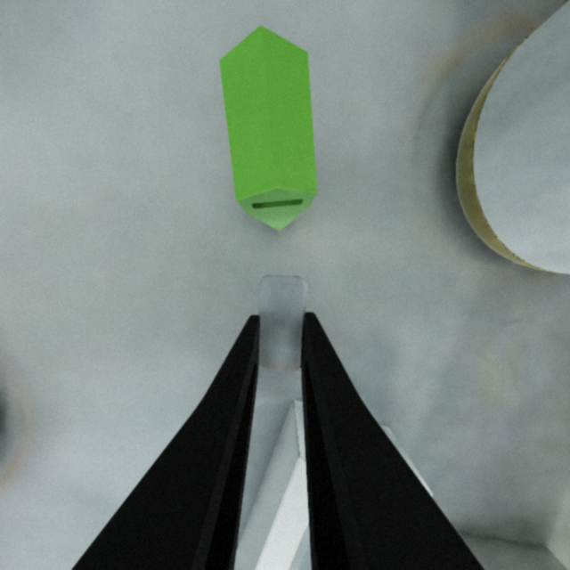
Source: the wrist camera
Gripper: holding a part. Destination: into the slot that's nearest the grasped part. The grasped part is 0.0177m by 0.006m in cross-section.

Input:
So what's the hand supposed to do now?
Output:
Swing the part's back end 8° to the right and 3° further from the camera, pivoting on its leading end. Twist it 17° clockwise, as seen from its back end. Then push it straight in.
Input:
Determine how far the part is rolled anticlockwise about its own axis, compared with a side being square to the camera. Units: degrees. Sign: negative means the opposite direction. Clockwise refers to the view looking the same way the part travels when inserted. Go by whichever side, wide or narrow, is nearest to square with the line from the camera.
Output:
17
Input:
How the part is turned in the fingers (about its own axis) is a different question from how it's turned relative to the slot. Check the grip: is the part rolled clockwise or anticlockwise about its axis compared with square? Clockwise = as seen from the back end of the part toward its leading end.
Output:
Anticlockwise
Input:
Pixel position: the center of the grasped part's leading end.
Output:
[283, 275]
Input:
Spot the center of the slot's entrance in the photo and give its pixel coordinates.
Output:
[277, 204]
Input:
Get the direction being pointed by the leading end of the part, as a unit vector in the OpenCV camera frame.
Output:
[0.04, -1.00, -0.07]
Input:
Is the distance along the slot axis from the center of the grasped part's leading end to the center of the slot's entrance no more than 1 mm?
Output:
No
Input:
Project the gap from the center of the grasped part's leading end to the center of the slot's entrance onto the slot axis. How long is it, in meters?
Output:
0.0259 m
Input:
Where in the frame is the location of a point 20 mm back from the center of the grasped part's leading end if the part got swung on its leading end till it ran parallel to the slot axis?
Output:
[288, 326]
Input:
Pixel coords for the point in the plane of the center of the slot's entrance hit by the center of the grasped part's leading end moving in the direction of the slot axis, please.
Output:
[277, 203]
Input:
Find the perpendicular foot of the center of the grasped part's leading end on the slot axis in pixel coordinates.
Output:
[284, 275]
